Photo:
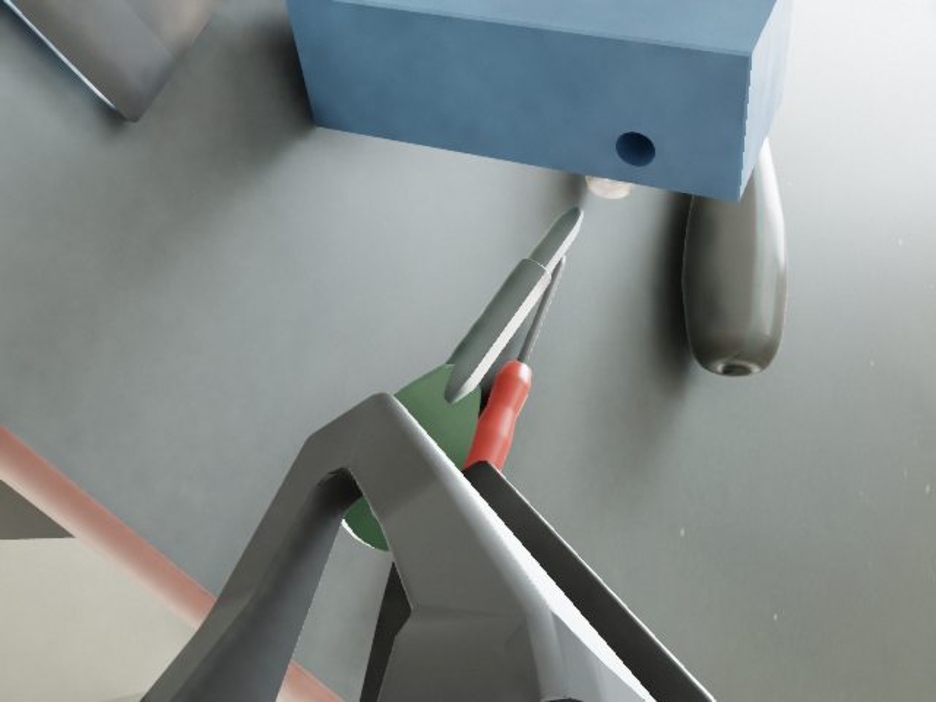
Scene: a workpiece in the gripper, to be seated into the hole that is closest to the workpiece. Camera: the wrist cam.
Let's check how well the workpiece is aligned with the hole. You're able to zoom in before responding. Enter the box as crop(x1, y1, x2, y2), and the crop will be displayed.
crop(390, 90, 720, 420)
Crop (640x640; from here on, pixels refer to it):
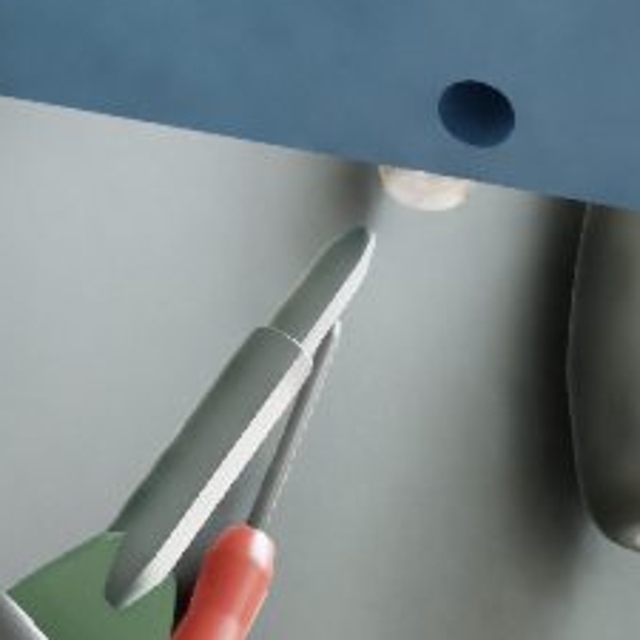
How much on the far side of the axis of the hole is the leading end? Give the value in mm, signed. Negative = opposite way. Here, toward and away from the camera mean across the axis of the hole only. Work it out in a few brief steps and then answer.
Leading end at (366, 231), hole at (476, 114)
Gap along the axis ≈ 11.3 mm
Pushed straight in, it lands at (413, 148)
Its miss has a component of 60.4 px farther from the camera
Scale that way ≈ 9.47 px/mm
Offset = 60.4 / 9.47 = 6.4 mm
=> 6.4
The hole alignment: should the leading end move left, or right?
Right
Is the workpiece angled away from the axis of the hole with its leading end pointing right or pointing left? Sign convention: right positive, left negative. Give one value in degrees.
6
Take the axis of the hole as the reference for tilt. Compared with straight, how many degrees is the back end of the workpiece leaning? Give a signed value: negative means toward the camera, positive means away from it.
+19°
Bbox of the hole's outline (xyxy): [438, 80, 515, 146]
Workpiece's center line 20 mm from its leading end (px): (229, 419)
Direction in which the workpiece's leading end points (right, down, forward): [0.56, -0.77, 0.31]
